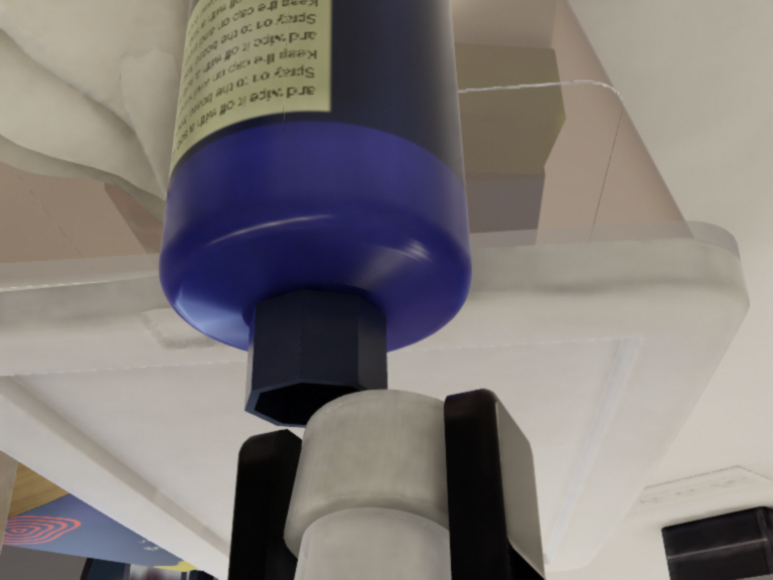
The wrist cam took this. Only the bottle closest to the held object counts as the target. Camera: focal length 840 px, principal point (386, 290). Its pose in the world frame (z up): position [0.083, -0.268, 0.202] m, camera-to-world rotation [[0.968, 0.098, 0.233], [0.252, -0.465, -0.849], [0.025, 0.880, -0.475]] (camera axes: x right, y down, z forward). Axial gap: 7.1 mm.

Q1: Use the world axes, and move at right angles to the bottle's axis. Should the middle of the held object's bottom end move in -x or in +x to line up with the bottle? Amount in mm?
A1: 12 mm -x
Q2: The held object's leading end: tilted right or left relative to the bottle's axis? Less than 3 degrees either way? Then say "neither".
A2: Right
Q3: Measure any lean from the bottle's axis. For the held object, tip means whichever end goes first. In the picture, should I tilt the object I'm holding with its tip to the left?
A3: Yes
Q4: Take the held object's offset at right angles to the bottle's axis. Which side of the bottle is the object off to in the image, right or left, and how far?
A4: Right, 12 mm
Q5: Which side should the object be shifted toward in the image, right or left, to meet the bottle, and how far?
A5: Left, 12 mm
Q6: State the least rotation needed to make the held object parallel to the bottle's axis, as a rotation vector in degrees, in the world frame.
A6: [16, 12, 0]
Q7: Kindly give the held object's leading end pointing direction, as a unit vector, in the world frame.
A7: [0.20, -0.28, -0.94]
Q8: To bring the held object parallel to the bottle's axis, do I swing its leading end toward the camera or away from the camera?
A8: Toward
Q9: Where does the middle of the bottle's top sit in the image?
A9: (315, 406)
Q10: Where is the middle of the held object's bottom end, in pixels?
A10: (395, 449)
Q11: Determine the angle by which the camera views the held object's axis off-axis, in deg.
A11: 53.6
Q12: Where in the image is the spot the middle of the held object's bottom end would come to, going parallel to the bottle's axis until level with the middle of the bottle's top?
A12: (394, 404)
